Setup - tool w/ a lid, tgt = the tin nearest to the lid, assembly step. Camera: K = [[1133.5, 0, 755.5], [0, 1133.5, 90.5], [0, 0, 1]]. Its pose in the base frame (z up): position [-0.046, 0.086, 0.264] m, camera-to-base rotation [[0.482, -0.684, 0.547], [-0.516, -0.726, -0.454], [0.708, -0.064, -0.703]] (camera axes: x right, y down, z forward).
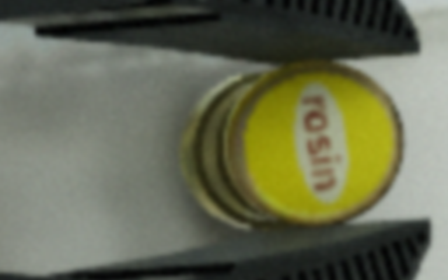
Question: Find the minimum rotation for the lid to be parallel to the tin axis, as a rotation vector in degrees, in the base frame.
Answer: [11, 11, 0]
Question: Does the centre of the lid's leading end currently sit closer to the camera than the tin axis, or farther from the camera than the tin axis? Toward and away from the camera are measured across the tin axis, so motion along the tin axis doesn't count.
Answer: Farther
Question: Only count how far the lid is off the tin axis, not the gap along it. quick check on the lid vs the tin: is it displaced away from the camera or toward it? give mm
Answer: away from the camera, 2.3 mm
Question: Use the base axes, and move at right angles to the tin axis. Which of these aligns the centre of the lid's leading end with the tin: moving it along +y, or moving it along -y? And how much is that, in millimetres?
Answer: +y, 1.1 mm
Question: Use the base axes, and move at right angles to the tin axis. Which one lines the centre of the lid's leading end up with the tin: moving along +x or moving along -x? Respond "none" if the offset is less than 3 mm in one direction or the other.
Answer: none
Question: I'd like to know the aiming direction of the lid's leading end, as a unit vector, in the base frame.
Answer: [0.19, -0.19, -0.96]
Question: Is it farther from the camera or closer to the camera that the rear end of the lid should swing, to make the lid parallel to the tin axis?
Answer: Farther
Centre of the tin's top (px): [290, 148]
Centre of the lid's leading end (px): [313, 144]
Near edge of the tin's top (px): [215, 154]
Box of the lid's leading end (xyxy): [223, 63, 396, 226]
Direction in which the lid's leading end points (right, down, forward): [-0.49, 0.07, 0.87]
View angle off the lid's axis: 8.3°
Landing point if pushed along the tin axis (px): [302, 145]
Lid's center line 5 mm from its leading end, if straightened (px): [325, 143]
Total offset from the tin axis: 2.3 mm
